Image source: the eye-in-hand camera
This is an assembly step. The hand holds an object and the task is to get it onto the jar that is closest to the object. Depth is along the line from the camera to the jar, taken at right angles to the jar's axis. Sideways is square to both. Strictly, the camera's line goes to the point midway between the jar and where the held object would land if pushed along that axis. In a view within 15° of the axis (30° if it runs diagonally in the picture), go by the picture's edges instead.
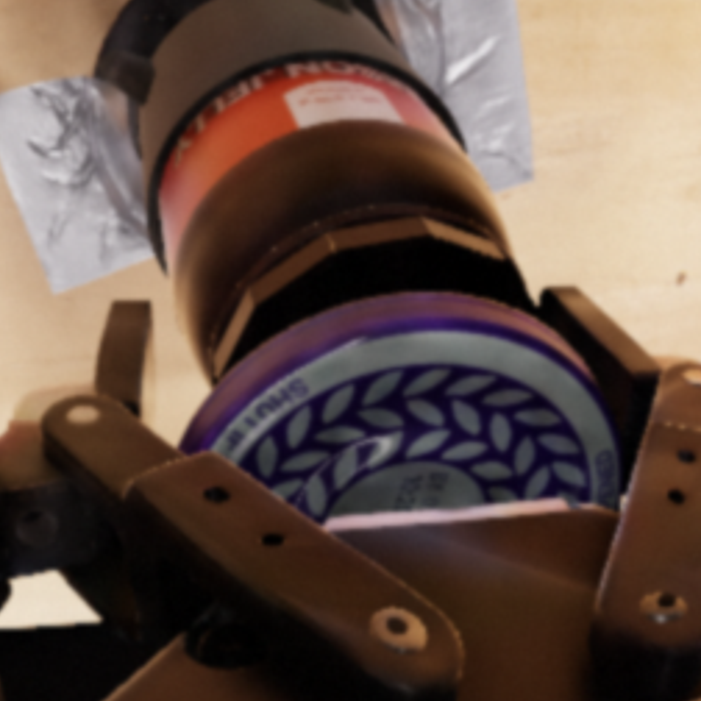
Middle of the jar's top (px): (388, 386)
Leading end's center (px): (396, 504)
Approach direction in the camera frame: [-0.07, -0.49, 0.87]
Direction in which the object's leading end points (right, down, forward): [0.00, -0.33, 0.95]
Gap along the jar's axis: 31.8 mm
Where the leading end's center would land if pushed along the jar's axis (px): (349, 372)
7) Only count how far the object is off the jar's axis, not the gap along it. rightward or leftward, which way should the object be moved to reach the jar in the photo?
rightward
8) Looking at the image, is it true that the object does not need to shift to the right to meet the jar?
No
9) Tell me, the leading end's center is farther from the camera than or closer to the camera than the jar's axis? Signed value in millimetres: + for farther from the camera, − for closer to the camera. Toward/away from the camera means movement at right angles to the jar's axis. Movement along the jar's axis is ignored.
-6.2
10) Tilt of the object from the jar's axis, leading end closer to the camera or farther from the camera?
Farther
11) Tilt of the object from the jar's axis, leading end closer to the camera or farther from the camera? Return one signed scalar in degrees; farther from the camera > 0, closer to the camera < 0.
+11.2
